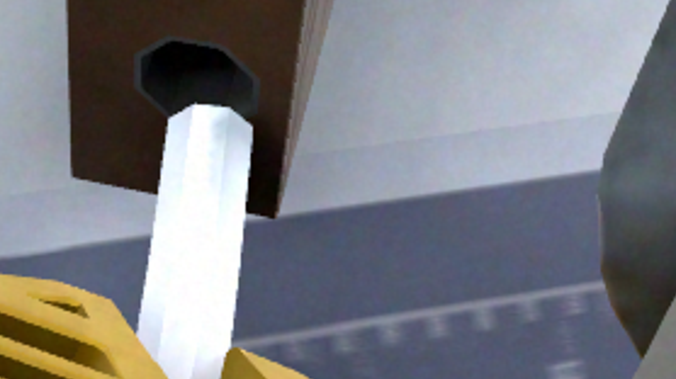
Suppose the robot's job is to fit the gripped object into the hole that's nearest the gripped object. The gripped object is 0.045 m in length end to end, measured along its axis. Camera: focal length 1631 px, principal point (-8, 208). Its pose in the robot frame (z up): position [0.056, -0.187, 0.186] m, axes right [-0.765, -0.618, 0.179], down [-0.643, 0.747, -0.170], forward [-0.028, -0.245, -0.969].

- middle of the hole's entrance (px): (196, 83)
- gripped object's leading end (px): (210, 133)
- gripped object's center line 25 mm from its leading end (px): (172, 355)
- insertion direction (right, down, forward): [0.30, -0.76, 0.58]
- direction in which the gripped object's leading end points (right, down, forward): [0.21, -0.78, 0.59]
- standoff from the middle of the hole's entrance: 0.41 cm
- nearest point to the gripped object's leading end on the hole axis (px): (186, 115)
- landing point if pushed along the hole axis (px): (220, 101)

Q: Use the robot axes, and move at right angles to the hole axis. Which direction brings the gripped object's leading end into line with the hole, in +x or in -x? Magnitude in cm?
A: +x, 0.29 cm

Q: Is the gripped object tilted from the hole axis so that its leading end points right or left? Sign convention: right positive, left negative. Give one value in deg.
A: -6

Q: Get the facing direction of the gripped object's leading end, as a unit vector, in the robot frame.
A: [0.33, -0.85, -0.40]

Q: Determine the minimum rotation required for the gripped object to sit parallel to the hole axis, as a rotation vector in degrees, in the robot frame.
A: [-2, 2, -5]

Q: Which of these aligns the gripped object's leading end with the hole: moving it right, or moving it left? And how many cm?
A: left, 0.27 cm

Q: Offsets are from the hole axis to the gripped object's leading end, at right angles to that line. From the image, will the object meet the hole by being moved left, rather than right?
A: Yes

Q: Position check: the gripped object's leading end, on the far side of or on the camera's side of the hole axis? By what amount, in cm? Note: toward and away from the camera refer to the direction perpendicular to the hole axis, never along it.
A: far side, 0.15 cm

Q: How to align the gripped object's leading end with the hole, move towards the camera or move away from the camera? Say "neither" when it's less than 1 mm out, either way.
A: towards
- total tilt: 6 deg
